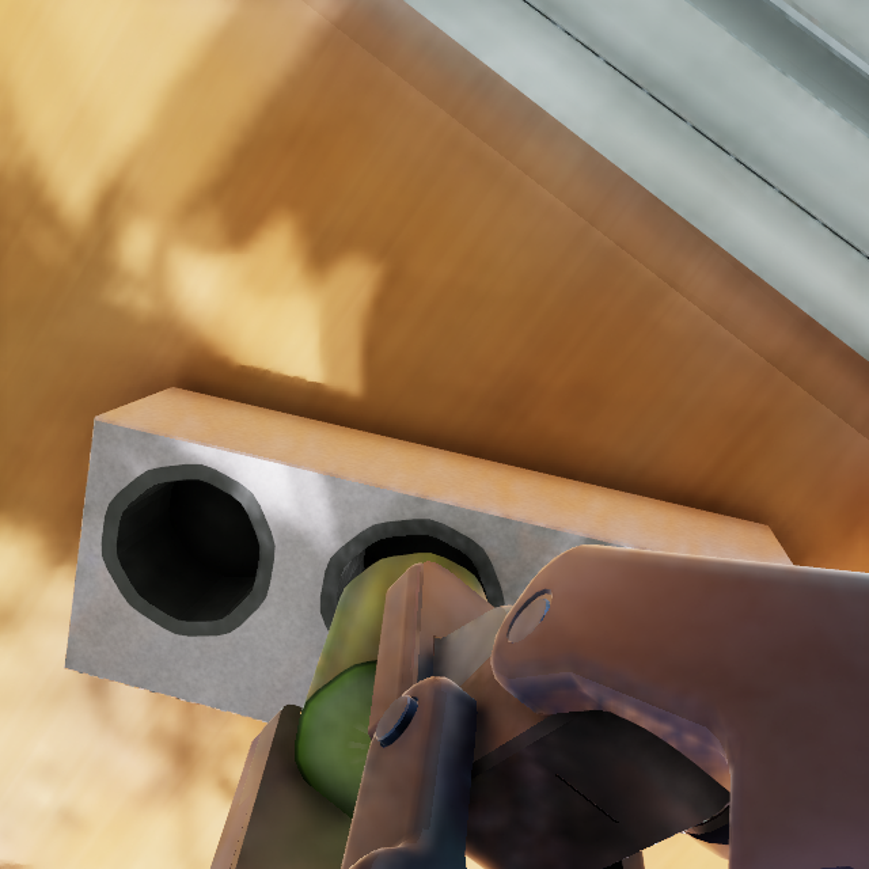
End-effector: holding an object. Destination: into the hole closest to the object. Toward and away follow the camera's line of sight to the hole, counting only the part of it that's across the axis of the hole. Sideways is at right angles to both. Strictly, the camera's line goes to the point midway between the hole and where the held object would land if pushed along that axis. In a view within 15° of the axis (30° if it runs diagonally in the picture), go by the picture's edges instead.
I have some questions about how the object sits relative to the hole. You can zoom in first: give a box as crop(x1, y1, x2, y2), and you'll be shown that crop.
crop(280, 450, 580, 750)
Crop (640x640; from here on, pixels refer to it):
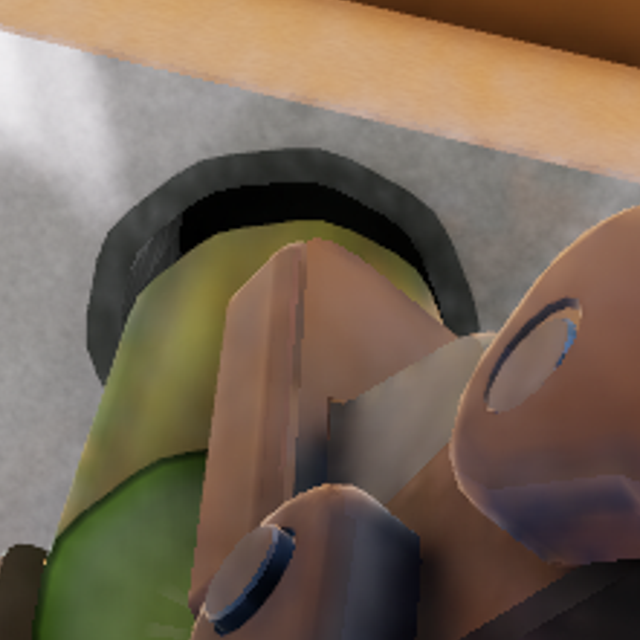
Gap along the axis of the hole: 8.8 mm

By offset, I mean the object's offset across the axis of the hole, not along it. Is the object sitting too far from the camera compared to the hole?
No

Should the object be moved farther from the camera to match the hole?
Yes
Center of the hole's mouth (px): (283, 336)
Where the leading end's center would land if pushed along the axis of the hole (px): (305, 337)

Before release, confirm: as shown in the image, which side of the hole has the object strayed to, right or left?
Right
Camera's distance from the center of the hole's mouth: 17.7 cm
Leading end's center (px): (288, 378)
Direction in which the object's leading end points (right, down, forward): [0.03, -0.22, 0.98]
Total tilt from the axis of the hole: 6.4°
